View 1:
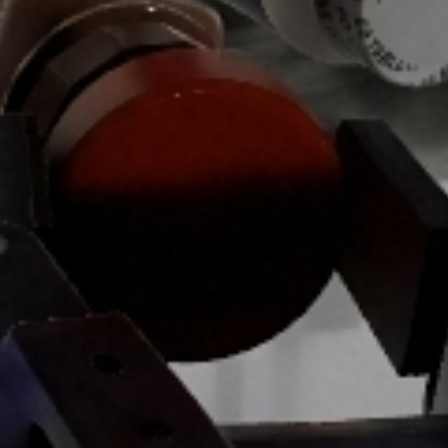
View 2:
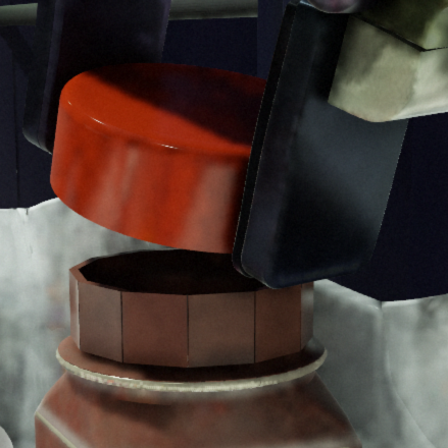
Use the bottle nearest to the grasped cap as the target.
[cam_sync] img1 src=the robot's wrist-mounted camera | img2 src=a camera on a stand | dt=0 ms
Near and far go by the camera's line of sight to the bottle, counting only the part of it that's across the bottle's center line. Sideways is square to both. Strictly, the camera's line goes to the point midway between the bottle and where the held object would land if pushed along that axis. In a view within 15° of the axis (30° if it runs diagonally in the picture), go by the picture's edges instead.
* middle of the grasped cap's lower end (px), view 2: (193, 194)
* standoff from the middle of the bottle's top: 11.4 mm
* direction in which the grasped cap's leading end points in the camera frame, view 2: [-0.14, 0.87, 0.47]
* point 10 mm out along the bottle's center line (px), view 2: (190, 203)

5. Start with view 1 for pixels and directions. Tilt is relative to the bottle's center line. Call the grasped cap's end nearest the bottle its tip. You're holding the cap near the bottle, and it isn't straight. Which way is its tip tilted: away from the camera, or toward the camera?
away

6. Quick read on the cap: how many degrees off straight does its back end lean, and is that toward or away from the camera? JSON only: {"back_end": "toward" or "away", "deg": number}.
{"back_end": "toward", "deg": 14}

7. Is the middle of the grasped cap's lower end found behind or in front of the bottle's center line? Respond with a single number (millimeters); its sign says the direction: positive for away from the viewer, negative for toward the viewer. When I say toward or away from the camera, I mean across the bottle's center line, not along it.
+0.4
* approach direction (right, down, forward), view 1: [-0.29, -0.39, 0.88]
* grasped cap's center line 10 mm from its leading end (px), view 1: (195, 218)
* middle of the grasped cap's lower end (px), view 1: (183, 191)
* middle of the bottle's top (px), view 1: (151, 157)
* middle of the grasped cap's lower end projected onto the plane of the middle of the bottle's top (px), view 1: (151, 160)
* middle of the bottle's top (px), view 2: (191, 267)
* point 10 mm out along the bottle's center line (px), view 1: (179, 184)
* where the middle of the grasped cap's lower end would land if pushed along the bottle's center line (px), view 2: (193, 267)

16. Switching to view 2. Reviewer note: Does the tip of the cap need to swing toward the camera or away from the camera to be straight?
The tip needs to swing 15° toward the camera.

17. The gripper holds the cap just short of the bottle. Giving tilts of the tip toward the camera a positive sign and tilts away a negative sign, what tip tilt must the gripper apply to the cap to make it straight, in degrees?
+15°
